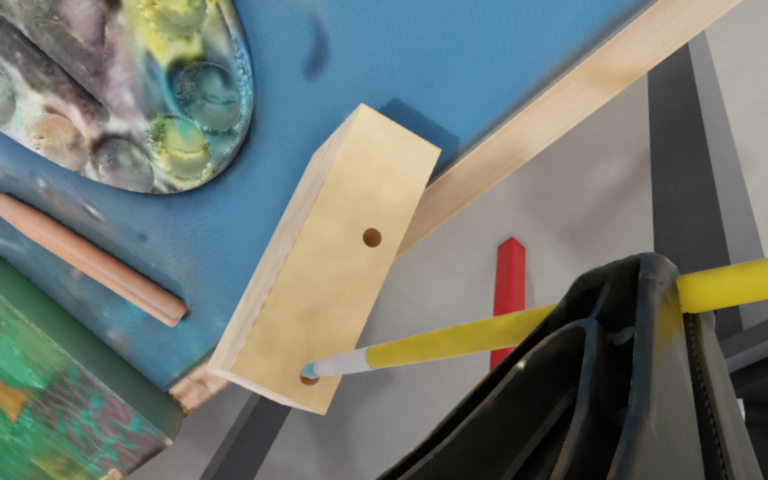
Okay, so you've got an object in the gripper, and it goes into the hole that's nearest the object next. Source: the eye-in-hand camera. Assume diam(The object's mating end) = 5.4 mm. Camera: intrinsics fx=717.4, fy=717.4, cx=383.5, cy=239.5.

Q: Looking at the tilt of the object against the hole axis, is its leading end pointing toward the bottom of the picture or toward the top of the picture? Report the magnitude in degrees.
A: down, 4.9 degrees
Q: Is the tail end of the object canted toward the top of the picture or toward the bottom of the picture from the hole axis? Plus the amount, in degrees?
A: up, 4.9 degrees
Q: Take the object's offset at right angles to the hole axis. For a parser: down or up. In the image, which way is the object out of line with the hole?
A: up
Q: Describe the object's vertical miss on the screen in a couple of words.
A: Too far up
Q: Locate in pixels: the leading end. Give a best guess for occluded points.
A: (303, 371)
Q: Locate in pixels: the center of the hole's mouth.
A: (309, 375)
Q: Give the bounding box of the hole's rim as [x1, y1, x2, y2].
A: [299, 364, 320, 385]
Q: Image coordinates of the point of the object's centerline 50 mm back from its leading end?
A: (388, 354)
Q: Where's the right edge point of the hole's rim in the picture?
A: (320, 375)
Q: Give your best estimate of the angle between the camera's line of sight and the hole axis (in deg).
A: 14.2 degrees
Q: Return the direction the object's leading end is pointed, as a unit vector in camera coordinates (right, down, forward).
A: [-0.46, 0.23, 0.86]
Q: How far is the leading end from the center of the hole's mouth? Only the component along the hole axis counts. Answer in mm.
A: Unclear when looking along the axis: probably 0 to 22 mm. A side view would settle it.
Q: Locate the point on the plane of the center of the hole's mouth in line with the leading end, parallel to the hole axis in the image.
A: (294, 371)
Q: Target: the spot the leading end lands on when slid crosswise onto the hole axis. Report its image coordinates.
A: (319, 375)
